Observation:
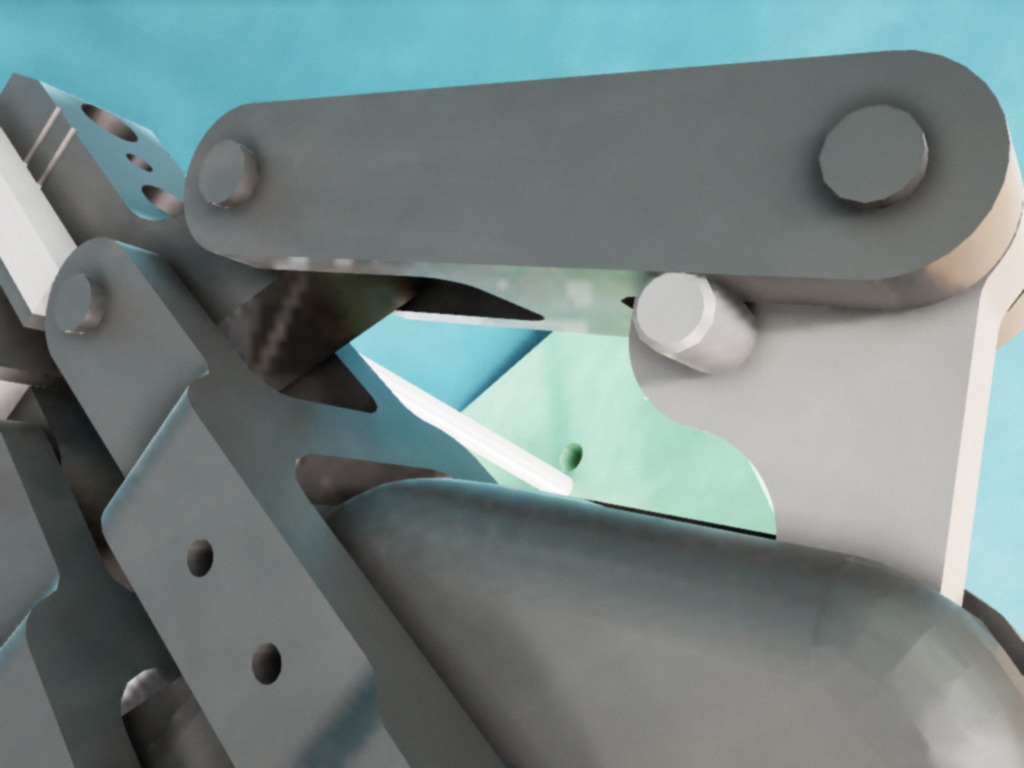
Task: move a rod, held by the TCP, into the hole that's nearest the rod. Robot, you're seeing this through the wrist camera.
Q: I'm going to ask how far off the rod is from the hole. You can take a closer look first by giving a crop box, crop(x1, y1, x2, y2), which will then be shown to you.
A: crop(450, 410, 620, 580)
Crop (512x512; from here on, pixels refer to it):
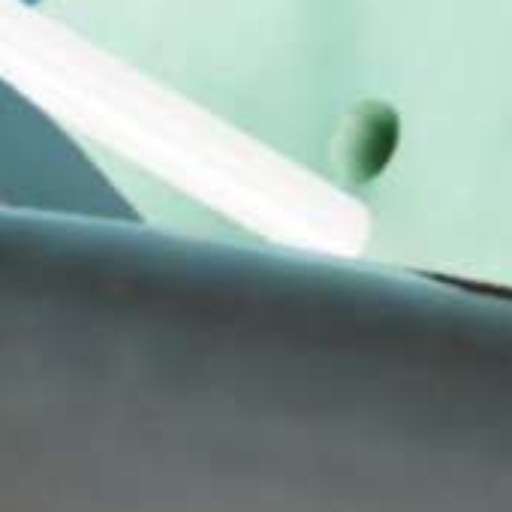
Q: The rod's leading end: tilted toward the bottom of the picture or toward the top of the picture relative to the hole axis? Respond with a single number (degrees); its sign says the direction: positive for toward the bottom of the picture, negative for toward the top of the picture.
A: 3
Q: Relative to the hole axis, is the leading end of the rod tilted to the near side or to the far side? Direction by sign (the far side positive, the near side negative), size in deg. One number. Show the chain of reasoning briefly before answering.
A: Leading end at (348, 240)
20 mm back along its center line: (76, 81)
If it were straight, that would be at (90, 109)
The difference has a component of 29.2 px to the far side
At about 11.24 px/mm, that's 29.2 / 11.24 = 2.6 mm
Its tail end leans asin(2.6 / 20) = 7° that way, so its leading end points to the near side
Answer: -7
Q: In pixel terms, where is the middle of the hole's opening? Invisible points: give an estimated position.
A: (363, 142)
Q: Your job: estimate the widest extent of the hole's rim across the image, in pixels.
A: 94 px
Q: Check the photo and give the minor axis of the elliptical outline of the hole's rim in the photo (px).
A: 62 px
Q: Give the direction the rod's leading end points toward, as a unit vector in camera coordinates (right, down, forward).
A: [0.74, 0.47, 0.48]
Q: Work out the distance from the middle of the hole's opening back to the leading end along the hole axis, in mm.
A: 0.3 mm
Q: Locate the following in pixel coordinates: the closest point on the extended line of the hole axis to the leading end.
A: (360, 140)
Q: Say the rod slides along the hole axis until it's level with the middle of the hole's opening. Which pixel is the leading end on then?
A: (351, 242)
